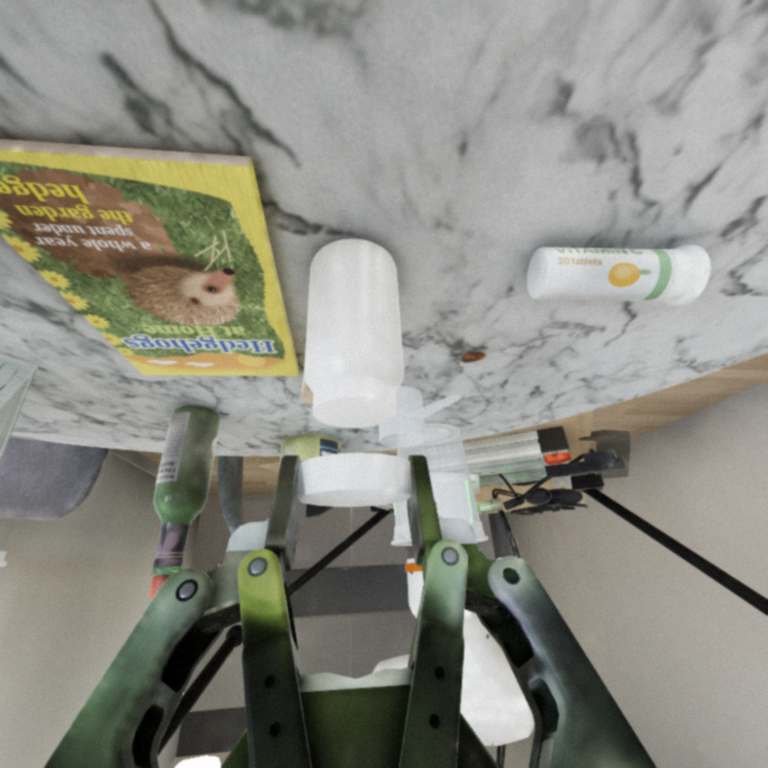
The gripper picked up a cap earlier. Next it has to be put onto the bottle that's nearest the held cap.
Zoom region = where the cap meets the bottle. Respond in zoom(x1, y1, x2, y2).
zoom(230, 300, 460, 530)
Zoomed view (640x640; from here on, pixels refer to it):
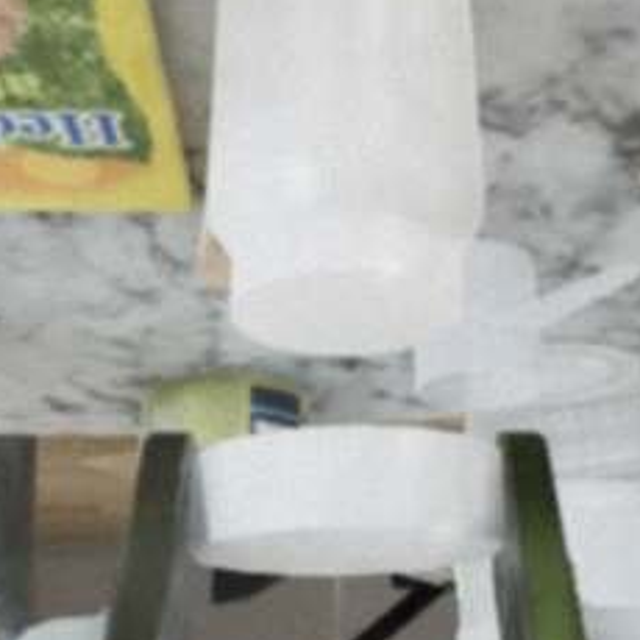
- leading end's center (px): [350, 465]
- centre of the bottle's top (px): [347, 317]
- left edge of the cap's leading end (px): [191, 468]
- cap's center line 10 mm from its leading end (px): [350, 533]
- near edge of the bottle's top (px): [347, 268]
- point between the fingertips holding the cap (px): [349, 455]
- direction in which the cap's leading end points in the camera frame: [-0.03, -0.91, 0.42]
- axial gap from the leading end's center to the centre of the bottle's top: 31 mm
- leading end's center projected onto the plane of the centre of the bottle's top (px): [348, 279]
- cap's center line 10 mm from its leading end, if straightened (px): [350, 533]
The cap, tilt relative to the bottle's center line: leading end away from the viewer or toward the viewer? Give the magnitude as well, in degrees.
toward, 1°
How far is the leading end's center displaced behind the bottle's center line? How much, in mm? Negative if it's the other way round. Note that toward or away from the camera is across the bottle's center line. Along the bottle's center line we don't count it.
-17
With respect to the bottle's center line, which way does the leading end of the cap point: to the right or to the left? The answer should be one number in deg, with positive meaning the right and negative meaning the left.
0
